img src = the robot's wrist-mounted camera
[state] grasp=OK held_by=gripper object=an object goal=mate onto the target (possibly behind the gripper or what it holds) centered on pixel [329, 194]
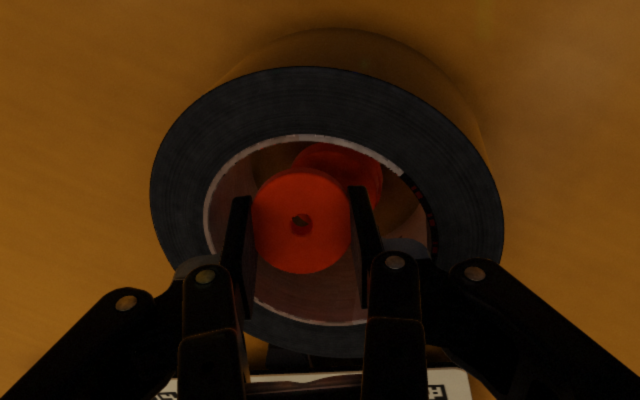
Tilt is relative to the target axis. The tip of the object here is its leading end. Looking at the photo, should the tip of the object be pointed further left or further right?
It should be pointed further right.
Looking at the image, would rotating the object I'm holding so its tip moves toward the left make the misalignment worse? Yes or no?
Yes
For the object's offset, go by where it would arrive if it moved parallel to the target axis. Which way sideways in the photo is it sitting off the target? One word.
left
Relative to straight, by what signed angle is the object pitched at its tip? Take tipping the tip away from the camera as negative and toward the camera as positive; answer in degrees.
-19.9°
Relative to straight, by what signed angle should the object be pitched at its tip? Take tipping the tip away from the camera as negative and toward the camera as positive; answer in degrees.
+19.9°
